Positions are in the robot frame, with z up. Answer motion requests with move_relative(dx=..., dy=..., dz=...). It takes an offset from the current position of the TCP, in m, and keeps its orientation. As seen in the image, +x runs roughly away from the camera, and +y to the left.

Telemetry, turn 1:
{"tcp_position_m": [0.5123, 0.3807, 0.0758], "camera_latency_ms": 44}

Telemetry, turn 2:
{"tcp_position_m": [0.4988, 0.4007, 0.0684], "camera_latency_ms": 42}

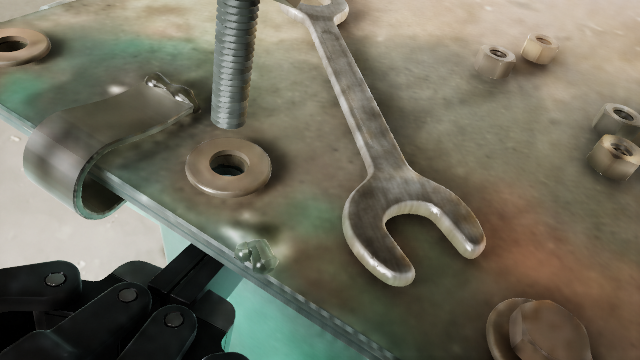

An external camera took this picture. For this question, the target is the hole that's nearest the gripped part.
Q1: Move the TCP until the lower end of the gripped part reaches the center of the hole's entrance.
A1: move_relative(dx=-0.0002, dy=-0.0006, dz=-0.0145)
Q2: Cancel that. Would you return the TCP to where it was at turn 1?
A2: move_relative(dx=0.0135, dy=-0.0200, dz=0.0074)
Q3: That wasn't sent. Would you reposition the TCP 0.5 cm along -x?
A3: move_relative(dx=-0.0050, dy=0.0000, dz=0.0000)
